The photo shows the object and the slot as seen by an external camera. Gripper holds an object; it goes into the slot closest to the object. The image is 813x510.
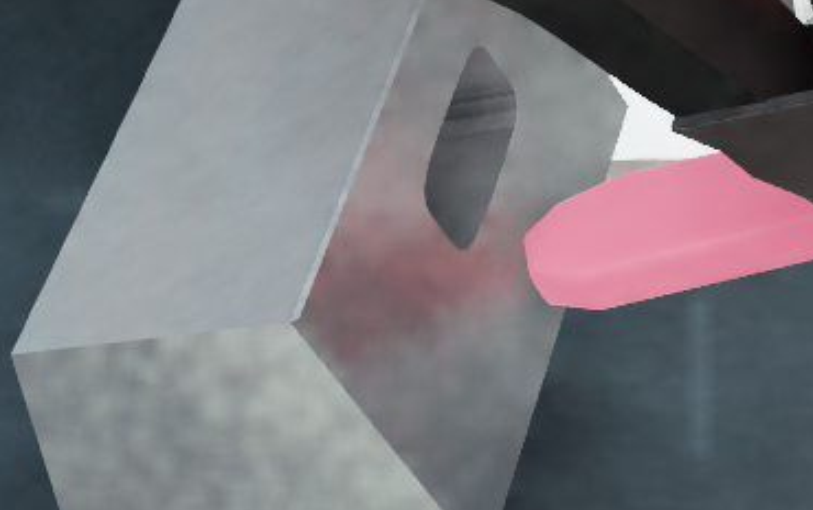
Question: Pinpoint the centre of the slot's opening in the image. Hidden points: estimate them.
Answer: [472, 147]
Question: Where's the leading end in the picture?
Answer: [540, 253]
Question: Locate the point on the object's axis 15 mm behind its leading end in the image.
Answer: [664, 230]
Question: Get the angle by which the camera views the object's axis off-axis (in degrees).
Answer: 57
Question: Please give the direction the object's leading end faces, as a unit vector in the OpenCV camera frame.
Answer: [-0.70, 0.19, 0.69]
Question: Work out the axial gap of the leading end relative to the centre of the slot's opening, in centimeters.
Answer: 0.16
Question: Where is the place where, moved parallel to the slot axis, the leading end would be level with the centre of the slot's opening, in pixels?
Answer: [527, 254]
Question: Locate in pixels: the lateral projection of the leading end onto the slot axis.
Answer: [485, 145]
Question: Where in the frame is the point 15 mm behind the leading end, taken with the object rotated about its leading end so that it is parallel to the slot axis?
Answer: [669, 236]
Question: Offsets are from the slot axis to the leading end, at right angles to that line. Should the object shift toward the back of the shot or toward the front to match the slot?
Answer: Toward the front
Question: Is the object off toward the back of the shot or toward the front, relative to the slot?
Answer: Toward the back
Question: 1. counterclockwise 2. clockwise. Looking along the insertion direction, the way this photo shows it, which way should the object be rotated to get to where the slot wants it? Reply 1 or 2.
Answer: 1
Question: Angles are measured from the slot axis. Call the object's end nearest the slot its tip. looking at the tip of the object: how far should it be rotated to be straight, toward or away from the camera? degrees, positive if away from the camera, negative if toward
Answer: -3°
